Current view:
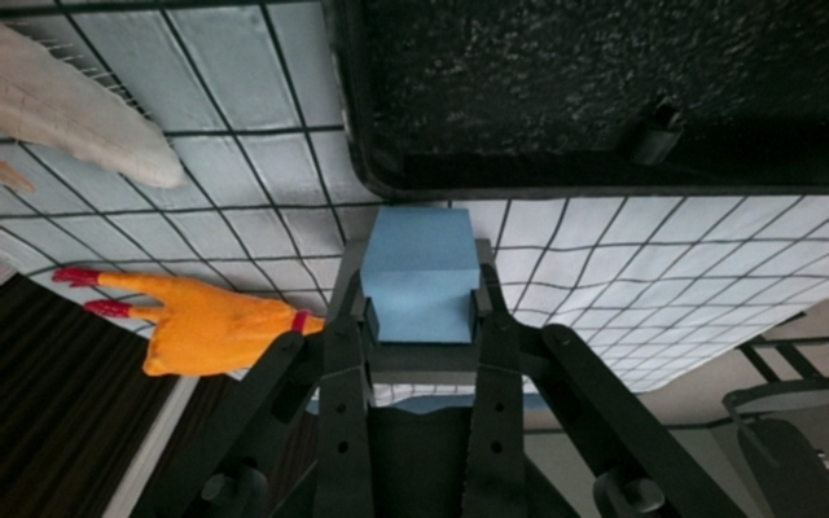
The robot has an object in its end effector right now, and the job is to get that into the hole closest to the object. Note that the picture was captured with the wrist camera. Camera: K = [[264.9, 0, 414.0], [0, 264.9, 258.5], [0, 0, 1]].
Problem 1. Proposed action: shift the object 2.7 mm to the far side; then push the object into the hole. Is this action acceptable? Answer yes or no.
No. Swing the object's tail end 2.2° right and 8.0° to the near side, pivoting on its leading end. Then make that move, and push it straight in.
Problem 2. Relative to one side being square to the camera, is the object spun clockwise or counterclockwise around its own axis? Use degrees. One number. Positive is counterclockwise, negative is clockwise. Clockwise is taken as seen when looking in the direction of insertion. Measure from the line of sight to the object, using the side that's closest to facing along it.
-3.6
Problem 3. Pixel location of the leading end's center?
(424, 302)
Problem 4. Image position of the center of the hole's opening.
(424, 303)
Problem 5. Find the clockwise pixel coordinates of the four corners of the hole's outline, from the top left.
(385, 269), (464, 269), (474, 347), (376, 345)
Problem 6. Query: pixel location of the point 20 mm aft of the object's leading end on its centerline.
(423, 276)
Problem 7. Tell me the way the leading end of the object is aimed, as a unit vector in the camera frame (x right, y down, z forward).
[0.06, 0.76, 0.65]
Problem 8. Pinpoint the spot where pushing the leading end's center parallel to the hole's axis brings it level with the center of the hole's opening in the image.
(424, 307)
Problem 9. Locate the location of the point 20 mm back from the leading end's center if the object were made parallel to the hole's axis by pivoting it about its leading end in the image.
(424, 280)
